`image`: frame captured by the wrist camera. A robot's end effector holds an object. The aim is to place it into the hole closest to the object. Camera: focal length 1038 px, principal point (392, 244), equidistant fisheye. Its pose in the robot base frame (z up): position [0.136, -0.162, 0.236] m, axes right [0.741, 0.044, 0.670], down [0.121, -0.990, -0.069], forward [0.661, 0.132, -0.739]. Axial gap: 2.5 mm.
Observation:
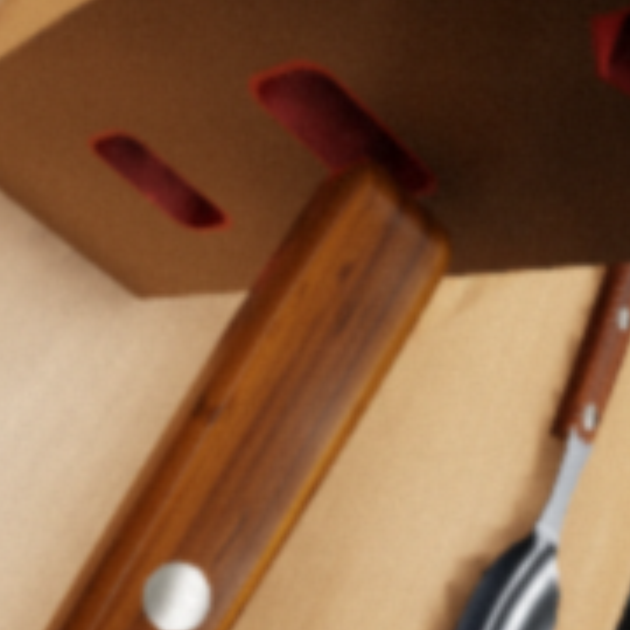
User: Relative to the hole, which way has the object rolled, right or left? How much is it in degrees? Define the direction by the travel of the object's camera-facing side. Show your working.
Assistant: Across its leading end, its midline runs from (357, 154) to (446, 236)
Matched to the hole, that would run from (364, 152) to (439, 238)
So it's rolled about 10° left
Answer: Left, 10 degrees

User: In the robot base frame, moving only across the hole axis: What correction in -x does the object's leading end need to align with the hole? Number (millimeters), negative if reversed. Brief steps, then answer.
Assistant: Move right ≈ -9.9 mm, along [0.75, -0.41, 0.52]
Move away from the camera ≈ -1.8 mm, along [0.46, -0.25, -0.85]
x: -9.9 × 0.75 + -1.8 × 0.46 = -8.3 mm
Answer: 8.3

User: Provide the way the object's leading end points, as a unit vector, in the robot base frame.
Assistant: [0.57, 0.82, -0.01]

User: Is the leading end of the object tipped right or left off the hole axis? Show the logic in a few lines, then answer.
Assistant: Leading end at (402, 196)
50 mm back along its center line: (188, 549)
If it were straight, that would be at (217, 569)
The difference has a component of 35.6 px left
At about 9.56 px/mm, that's 35.6 / 9.56 = 3.7 mm
Its rear end leans asin(3.7 / 50) = 4° that way, so its leading end points right
Answer: Right

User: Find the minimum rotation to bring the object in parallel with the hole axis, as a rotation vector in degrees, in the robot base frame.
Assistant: [1, 0, 5]

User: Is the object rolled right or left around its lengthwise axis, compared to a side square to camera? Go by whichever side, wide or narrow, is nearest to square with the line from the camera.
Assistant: Right

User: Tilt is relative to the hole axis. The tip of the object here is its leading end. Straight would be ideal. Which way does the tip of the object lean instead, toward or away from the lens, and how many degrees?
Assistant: Away from the lens, 4°

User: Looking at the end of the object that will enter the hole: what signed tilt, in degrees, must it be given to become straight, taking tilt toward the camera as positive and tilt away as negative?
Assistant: 4°
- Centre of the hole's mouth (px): (343, 136)
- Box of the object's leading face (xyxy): [349, 151, 455, 238]
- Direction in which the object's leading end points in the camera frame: [0.45, -0.75, 0.49]
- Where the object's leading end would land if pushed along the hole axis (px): (410, 180)
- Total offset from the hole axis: 10.1 mm
